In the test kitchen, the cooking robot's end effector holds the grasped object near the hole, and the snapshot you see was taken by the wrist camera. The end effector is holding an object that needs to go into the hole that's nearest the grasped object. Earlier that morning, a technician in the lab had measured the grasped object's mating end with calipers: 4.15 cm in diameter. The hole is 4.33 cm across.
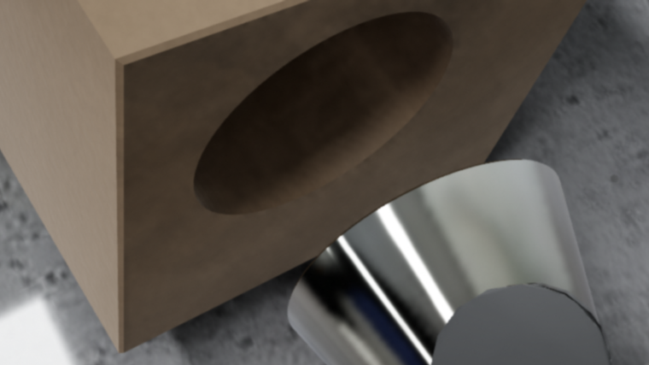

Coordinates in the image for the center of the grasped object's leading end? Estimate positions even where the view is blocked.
(427,256)
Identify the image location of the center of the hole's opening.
(328,121)
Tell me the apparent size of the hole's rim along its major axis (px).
304
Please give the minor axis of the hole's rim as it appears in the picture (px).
123
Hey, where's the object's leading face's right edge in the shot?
(559,180)
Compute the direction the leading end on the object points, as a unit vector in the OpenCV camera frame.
[-0.44, -0.80, 0.40]
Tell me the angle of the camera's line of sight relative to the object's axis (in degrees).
68
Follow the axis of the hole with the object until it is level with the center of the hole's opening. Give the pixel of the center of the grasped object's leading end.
(331,120)
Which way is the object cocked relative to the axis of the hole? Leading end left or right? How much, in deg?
6° right
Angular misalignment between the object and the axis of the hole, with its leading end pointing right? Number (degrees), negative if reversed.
6
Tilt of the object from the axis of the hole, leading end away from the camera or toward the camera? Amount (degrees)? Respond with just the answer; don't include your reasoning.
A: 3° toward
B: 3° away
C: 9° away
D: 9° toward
C
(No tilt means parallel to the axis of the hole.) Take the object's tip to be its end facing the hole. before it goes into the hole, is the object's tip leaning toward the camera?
no
